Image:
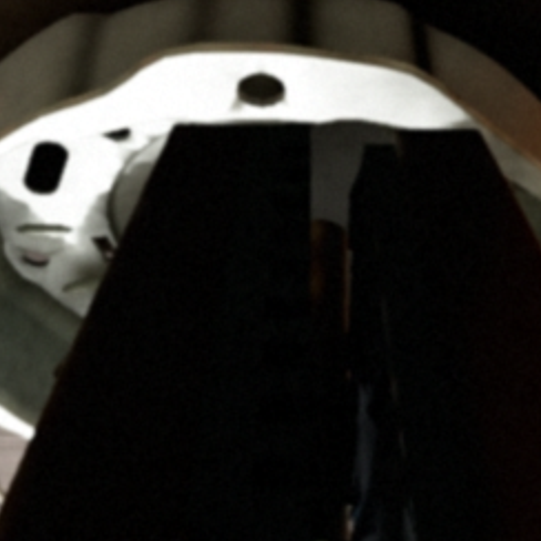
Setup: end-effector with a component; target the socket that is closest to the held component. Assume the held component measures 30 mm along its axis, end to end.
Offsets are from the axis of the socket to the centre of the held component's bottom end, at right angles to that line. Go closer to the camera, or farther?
Farther.
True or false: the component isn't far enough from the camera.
True
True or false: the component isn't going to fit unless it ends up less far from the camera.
False
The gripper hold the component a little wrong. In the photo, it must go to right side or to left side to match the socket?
Left side
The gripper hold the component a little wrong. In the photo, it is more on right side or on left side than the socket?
Right side
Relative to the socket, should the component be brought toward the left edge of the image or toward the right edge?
It should be brought toward the left edge.
